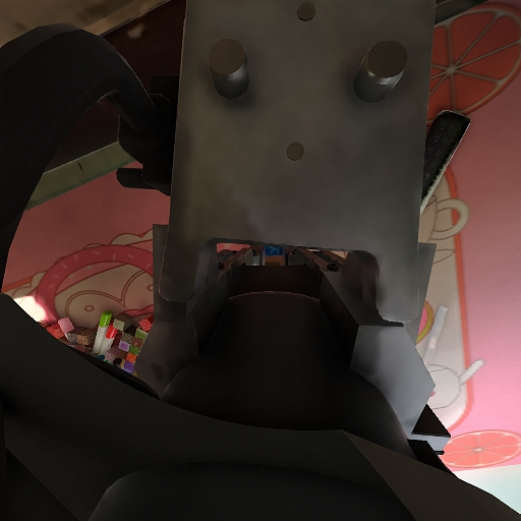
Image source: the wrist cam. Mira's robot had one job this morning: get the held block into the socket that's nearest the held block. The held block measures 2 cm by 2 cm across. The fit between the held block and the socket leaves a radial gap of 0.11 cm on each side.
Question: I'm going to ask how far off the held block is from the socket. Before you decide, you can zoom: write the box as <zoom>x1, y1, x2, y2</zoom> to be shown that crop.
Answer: <zoom>210, 190, 320, 300</zoom>
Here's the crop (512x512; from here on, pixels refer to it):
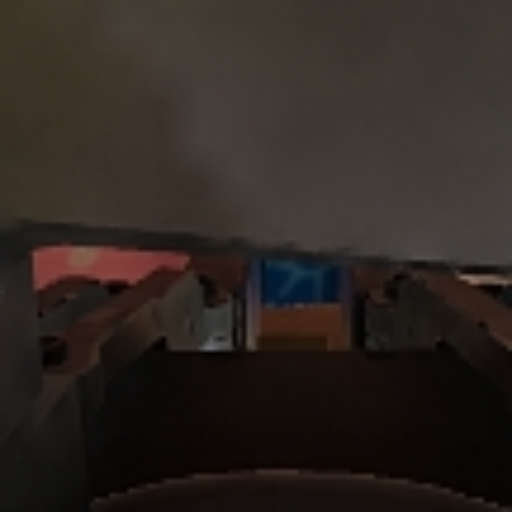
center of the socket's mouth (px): [286, 344]
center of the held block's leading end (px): [294, 297]
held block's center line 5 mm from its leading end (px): [294, 277]
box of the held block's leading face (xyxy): [245, 288, 348, 308]
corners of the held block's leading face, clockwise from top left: [245, 292], [321, 288], [348, 303], [264, 308]
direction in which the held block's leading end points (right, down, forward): [0.01, 0.97, 0.24]
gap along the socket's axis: 13.6 mm
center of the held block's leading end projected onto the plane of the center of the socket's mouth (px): [294, 351]

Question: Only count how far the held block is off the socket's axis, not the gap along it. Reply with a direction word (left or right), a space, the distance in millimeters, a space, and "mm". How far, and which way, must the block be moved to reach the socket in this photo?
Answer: left 2.0 mm

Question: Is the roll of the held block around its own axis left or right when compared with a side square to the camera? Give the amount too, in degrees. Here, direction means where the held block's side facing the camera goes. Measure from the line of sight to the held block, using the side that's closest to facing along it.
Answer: 16 degrees right

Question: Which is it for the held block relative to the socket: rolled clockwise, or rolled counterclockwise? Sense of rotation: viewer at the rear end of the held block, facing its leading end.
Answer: counterclockwise

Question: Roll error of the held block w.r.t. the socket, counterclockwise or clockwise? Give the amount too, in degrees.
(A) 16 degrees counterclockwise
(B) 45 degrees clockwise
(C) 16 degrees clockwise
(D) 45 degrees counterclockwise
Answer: A

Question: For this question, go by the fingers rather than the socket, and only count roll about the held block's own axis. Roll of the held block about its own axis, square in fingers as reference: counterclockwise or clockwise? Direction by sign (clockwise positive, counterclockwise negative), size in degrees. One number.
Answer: -17

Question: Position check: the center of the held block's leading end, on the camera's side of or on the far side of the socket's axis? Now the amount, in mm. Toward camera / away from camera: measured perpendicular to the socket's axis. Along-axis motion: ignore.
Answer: Unclear from this view: probably between 23.0 mm to the camera's side and 2.0 mm to the camera's side. I'd look again from closer, or from another side.
